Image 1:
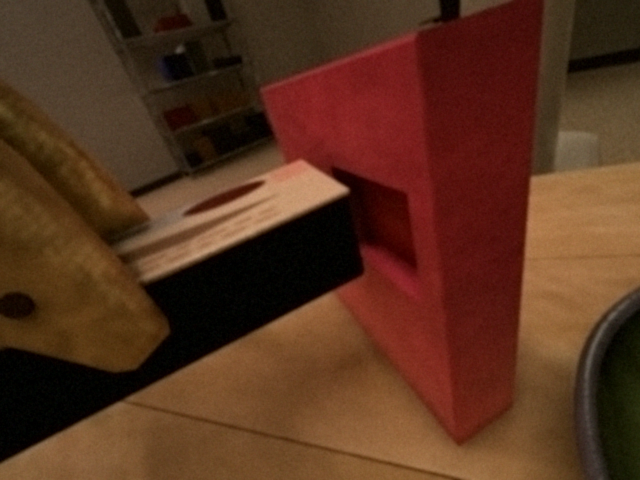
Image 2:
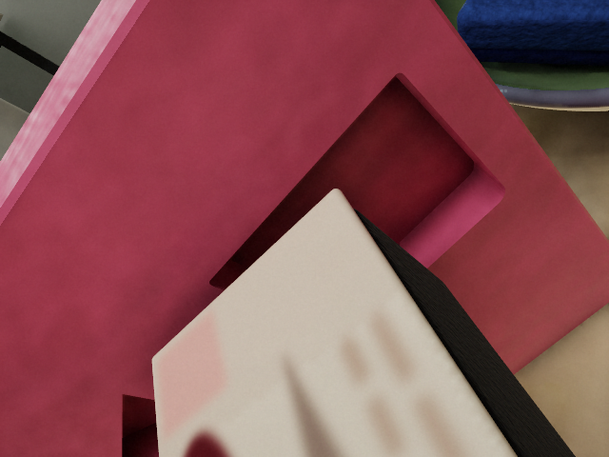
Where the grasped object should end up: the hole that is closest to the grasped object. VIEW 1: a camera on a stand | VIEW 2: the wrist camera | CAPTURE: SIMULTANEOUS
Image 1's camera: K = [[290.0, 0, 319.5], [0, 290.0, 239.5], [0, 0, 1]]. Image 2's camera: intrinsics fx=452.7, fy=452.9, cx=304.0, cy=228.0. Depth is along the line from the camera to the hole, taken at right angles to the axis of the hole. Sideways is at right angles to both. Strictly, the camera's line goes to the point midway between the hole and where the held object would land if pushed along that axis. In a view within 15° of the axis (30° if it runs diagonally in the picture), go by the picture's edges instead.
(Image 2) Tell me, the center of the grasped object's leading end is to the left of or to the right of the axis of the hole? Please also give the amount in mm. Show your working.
Leading end at [305, 313], hole at [368, 234]
Gap along the axis ≈ 7.4 mm
Pushed straight in, it lands at [294, 287]
Its miss has a component of 90.2 px left
Scale that way ≈ 4.78 px/mm
Offset = 90.2 / 4.78 = 18.9 mm
So: left, 18.9 mm
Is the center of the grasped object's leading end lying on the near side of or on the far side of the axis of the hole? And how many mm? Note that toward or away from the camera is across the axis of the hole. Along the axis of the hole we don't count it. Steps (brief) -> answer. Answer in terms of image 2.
Image 2: leading end at [305, 313], hole at [368, 234]
Image 1: leading end at [333, 212], hole at [372, 228]
Let g be the gap along the axis, d the offset away from image 2's camera, and s the offset to the right in image 2
s ≈ -18.9 mm
In image 2 it looks 6.1 mm out along the axis: 0.74 g + 0.67 d + 0.09 s = 6.1
In image 1 it looks -13.7 mm across the axis (down is positive): 0.56 d + 0.83 s = -13.7
Solving: g = 7.3 mm, d = 3.5 mm
So: far side, 3.5 mm
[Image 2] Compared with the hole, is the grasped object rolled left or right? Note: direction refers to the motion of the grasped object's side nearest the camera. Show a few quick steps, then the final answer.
Across its leading end, its midline runs from [227, 380] to [395, 236]
Matched to the hole, that would run from [233, 382] to [390, 232]
So it's rolled about 4° right
So: right
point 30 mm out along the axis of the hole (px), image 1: [303, 262]
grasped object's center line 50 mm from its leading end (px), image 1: [223, 263]
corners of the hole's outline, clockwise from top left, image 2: [399, 70], [511, 192], [349, 339], [207, 283]
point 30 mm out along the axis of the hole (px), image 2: [448, 351]
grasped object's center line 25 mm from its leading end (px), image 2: [354, 430]
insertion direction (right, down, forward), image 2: [-0.31, -0.60, 0.74]
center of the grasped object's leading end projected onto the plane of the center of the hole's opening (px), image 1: [347, 206]
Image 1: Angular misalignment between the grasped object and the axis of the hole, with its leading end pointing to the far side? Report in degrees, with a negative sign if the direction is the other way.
-1
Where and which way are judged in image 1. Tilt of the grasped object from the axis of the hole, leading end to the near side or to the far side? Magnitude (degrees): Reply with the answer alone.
near side, 1 deg
